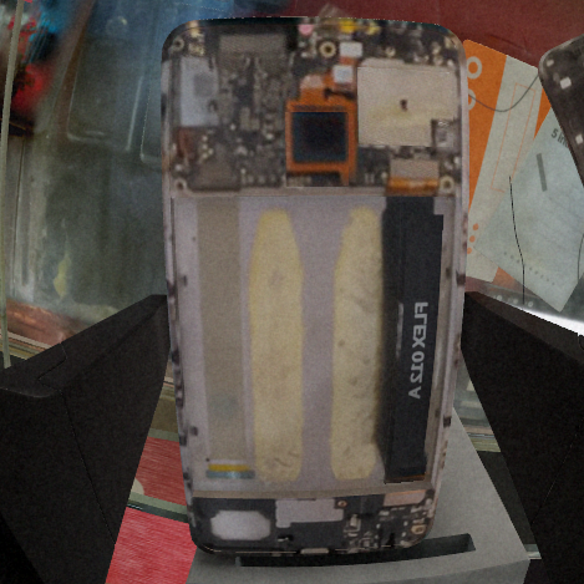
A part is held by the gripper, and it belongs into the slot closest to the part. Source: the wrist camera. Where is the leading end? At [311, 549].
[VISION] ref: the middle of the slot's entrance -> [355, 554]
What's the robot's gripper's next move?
Swing the part's rear end 4 degrees left, pivoting on its leading end. Roll it 4 degrees clockwise, as seen from its rear end. Move the part 13 mm right. Then slide it straight in.
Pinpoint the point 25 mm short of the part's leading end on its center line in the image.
[313, 483]
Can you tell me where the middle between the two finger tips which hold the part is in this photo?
[311, 316]
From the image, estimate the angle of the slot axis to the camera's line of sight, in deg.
43
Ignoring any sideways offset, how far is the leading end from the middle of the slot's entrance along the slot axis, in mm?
3 mm
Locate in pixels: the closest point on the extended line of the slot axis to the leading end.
[355, 547]
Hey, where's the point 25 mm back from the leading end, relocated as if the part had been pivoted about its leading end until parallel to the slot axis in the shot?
[307, 485]
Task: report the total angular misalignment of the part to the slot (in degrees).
4
